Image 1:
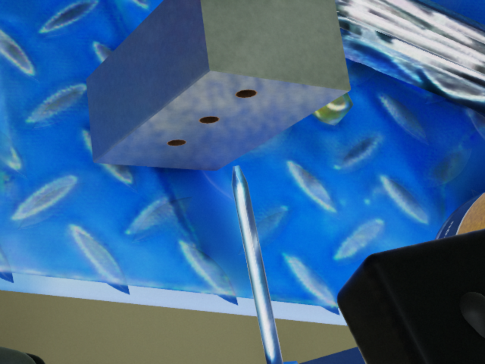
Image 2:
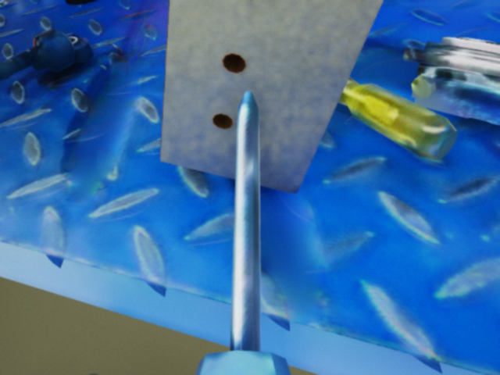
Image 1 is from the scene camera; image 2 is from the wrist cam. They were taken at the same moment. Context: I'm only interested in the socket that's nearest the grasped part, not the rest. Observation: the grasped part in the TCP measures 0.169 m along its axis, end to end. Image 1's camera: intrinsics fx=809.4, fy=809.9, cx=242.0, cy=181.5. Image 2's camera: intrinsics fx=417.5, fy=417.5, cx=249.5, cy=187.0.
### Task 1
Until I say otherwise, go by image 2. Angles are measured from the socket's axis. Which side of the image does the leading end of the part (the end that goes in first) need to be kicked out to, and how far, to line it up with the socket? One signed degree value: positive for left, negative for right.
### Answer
-10°
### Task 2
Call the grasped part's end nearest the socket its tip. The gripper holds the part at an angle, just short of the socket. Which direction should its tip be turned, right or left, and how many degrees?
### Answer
Right, 10 degrees
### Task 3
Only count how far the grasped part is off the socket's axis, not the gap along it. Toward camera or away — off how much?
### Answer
3.6 mm toward the camera.
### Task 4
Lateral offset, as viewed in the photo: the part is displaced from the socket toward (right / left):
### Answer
Right
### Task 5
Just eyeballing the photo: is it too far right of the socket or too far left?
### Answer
It's too far right.
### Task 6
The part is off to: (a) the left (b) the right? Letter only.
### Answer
b
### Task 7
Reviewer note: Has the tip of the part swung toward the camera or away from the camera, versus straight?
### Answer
The tip has swung 7° toward the camera.
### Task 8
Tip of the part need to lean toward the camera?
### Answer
No
